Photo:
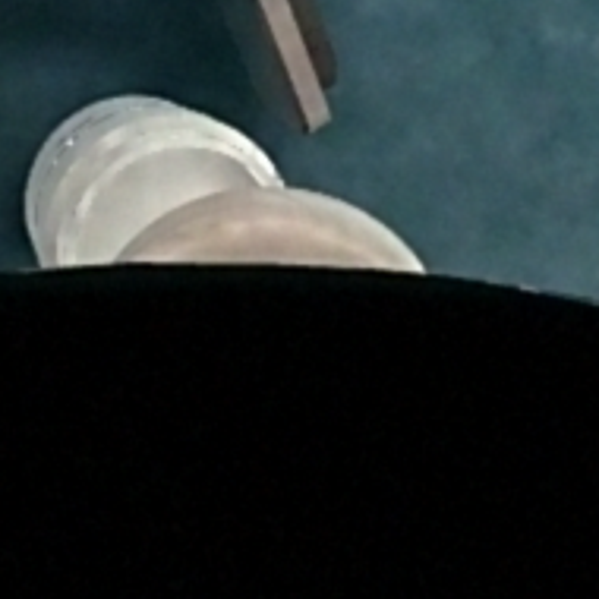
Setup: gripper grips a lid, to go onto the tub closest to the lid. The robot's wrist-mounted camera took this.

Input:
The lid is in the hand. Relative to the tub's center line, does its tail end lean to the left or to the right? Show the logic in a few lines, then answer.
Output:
Leading end at [265, 363]
10 mm back along its center line: [265, 393]
If it were straight, that would be at [288, 388]
The difference has a component of 21.5 px to the left
At about 6.72 px/mm, that's 21.5 / 6.72 = 3.2 mm
Its tail end leans asin(3.2 / 10) = 19° that way, so its leading end points to the right
=> left
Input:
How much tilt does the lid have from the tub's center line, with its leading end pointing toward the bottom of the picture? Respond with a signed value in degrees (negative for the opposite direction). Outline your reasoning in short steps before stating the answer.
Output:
Leading end at [265, 363]
10 mm back along its center line: [265, 393]
If it were straight, that would be at [288, 388]
The difference has a component of 4.1 px toward the bottom of the picture
At about 6.49 px/mm, that's 4.1 / 6.49 = 0.6 mm
Its tail end leans asin(0.6 / 10) = 3° that way, so its leading end points toward the top of the picture
=> -3
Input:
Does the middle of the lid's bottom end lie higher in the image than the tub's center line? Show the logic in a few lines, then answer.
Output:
Leading end at [265, 363], tub at [183, 255]
Gap along the axis ≈ 39.7 mm
Pushed straight on, it lands at [196, 288]
Its miss has a component of 33.4 px toward the bottom of the picture
Scale that way ≈ 5.23 px/mm
Offset = 33.4 / 5.23 = 6.4 mm
=> no
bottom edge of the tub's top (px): [185, 368]
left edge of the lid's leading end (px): [82, 358]
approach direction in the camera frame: [-0.31, -0.25, 0.92]
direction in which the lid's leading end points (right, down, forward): [0.02, -0.32, 0.95]
